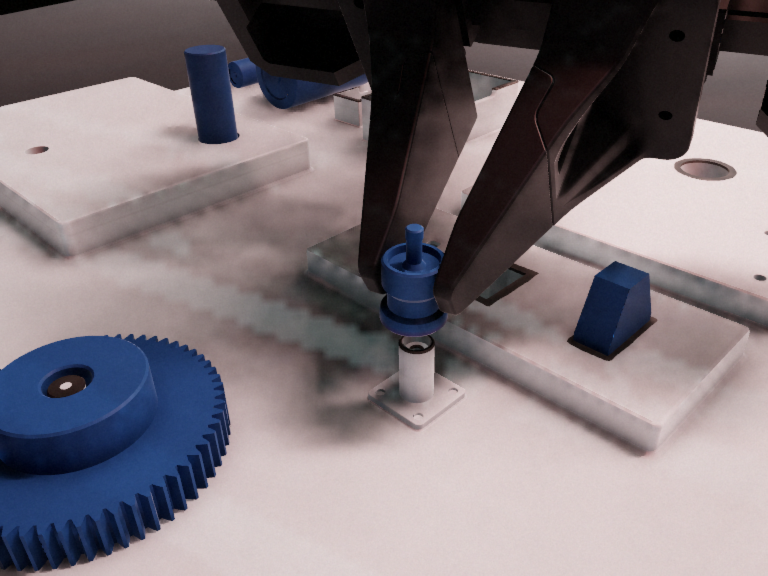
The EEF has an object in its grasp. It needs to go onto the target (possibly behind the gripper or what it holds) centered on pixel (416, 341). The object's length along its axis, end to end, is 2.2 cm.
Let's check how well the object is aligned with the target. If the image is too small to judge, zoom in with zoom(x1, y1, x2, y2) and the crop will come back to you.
zoom(280, 170, 540, 430)
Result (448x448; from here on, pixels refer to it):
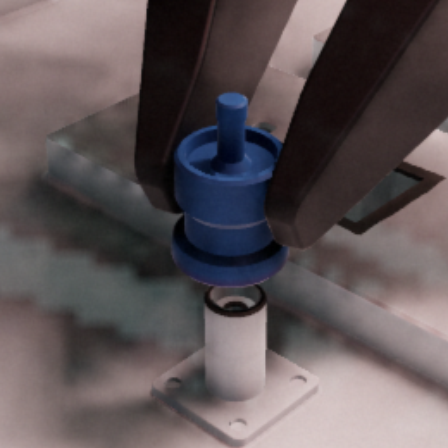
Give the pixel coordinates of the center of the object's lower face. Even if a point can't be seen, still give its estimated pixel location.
(230, 253)
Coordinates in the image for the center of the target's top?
(235, 295)
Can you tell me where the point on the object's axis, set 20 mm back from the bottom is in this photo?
(231, 113)
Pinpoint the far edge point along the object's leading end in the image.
(230, 219)
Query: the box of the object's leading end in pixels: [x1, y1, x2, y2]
[171, 219, 288, 290]
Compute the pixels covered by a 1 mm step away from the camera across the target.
4.4
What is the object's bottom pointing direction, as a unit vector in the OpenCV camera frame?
[0.02, 0.82, 0.57]
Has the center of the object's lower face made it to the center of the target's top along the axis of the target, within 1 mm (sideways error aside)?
No
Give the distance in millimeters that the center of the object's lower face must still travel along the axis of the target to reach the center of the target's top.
11.5 mm
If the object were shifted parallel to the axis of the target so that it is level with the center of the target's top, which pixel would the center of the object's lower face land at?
(230, 327)
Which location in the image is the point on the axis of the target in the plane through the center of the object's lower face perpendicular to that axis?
(235, 222)
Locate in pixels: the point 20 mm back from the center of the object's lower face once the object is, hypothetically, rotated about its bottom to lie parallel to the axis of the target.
(229, 109)
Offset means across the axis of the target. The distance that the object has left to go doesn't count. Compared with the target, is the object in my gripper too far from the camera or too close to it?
It's too close to the camera.
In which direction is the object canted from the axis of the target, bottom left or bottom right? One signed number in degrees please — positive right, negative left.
-1
